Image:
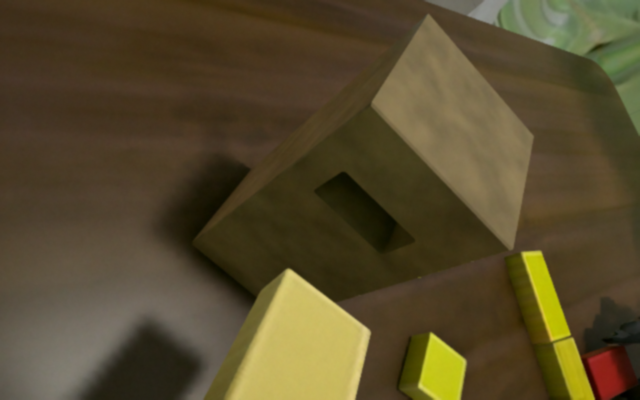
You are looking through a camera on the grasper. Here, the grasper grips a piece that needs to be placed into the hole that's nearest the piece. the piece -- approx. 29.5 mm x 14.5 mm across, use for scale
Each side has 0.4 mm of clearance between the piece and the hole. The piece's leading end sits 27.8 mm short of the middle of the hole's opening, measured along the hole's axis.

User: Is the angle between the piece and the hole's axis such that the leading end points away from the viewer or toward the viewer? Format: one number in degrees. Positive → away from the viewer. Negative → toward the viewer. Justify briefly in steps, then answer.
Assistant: If it were straight, the piece would be seen about 63° from end-on
It's seen about 52° from end-on
Its tail end leans 63 - 52 = 11° toward the viewer, so its leading end points away from the viewer
Answer: 11

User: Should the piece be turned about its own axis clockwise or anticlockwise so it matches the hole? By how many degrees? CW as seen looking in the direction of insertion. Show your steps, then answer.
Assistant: Across its leading end, its midline runs from (274, 277) to (356, 339)
Matched to the hole, that would run from (277, 275) to (353, 341)
So it's rolled about 5° anticlockwise
Answer: clockwise, 5 degrees

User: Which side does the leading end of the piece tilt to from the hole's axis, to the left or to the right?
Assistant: left

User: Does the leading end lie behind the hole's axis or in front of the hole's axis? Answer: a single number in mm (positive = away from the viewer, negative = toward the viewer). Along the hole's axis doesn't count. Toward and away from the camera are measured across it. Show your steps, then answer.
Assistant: Leading end at (316, 309), hole at (364, 215)
Gap along the axis ≈ 27.8 mm
Pushed straight in, it lands at (352, 237)
Its miss has a component of 24.6 px away from the viewer
Scale that way ≈ 2.04 px/mm
Offset = 24.6 / 2.04 = 12.1 mm
Answer: 12.1

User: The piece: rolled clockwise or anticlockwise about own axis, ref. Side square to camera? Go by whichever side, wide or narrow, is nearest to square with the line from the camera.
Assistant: clockwise

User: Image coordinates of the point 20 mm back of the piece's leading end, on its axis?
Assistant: (292, 372)

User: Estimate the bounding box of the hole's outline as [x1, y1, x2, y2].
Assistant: [312, 170, 417, 255]

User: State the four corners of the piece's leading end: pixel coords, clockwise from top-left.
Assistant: (260, 289), (288, 265), (373, 330), (340, 348)

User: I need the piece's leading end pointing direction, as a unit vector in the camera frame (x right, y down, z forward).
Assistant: [0.28, -0.56, 0.78]
